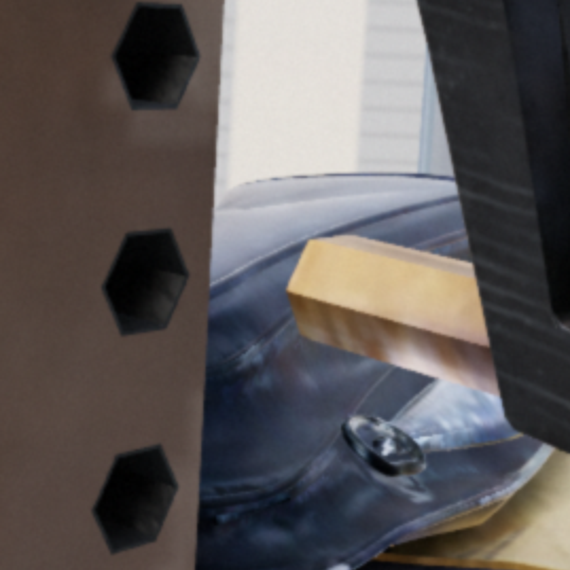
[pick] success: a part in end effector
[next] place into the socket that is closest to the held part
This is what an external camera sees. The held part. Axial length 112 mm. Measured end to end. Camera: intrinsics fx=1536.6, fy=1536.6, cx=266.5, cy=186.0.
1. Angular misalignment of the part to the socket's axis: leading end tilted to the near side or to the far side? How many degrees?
0 degrees

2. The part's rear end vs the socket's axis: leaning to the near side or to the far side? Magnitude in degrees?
0 degrees

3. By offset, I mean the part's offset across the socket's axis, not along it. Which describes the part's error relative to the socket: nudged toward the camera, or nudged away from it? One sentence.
It's nudged toward the camera.

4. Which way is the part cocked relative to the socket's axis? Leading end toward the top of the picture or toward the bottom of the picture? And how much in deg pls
2 degrees up

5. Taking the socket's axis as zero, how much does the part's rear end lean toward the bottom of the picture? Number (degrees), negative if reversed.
2
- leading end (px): (316, 282)
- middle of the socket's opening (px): (146, 281)
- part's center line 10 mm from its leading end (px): (397, 304)
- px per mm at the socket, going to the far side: 6.5
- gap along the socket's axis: 25 mm
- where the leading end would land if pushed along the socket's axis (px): (145, 245)
